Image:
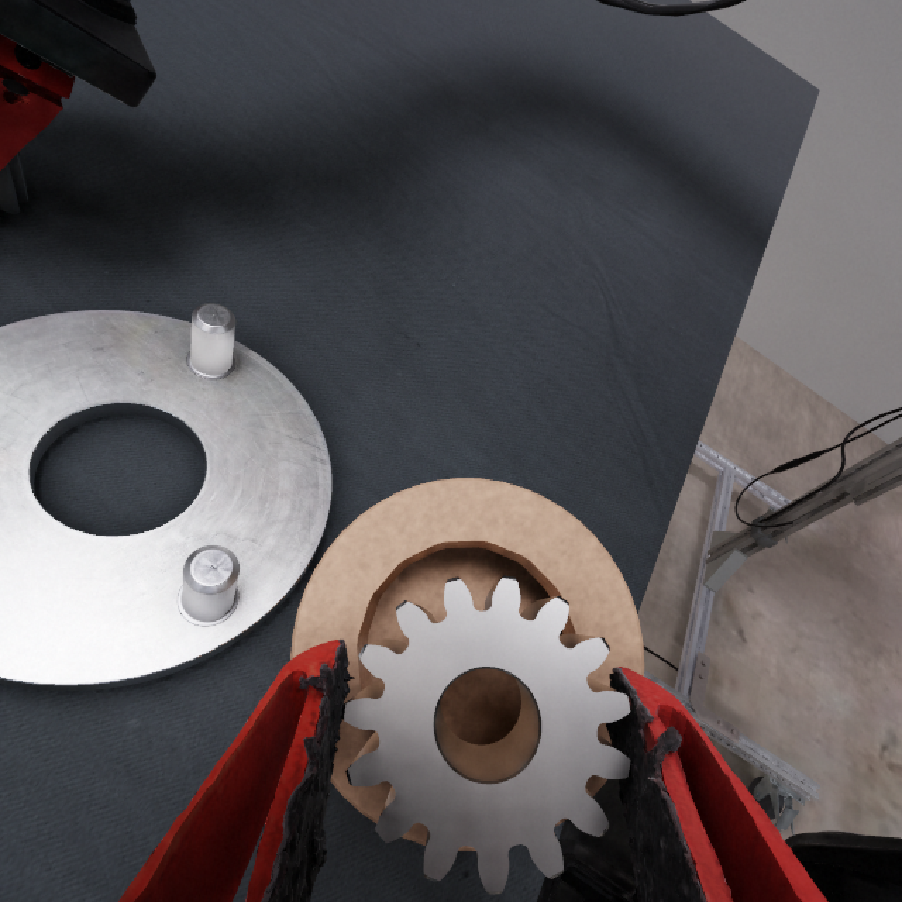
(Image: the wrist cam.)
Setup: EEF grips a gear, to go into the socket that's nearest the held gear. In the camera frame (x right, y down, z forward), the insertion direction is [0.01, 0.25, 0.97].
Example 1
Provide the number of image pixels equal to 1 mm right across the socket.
5.0
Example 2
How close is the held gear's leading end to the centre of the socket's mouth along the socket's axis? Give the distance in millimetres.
Can't tell exactly when looking along the axis: roughly 0 to 9 mm. A side view would settle it.
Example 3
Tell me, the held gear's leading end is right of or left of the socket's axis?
Right
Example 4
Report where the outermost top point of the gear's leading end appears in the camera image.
(479, 583)
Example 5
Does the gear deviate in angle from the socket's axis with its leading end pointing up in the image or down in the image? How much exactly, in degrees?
1° down
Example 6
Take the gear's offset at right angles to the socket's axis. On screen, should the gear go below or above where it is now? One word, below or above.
above
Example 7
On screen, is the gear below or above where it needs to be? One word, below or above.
below
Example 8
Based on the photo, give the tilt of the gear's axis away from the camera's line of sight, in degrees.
7
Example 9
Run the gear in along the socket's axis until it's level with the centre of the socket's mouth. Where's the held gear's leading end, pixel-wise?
(479, 695)
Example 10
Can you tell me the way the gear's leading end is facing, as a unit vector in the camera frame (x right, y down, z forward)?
[0.01, 0.27, 0.96]
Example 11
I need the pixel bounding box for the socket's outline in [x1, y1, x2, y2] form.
[357, 541, 576, 773]
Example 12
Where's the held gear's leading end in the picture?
(480, 700)
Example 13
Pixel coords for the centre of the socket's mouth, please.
(467, 651)
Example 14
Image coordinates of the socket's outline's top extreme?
(466, 539)
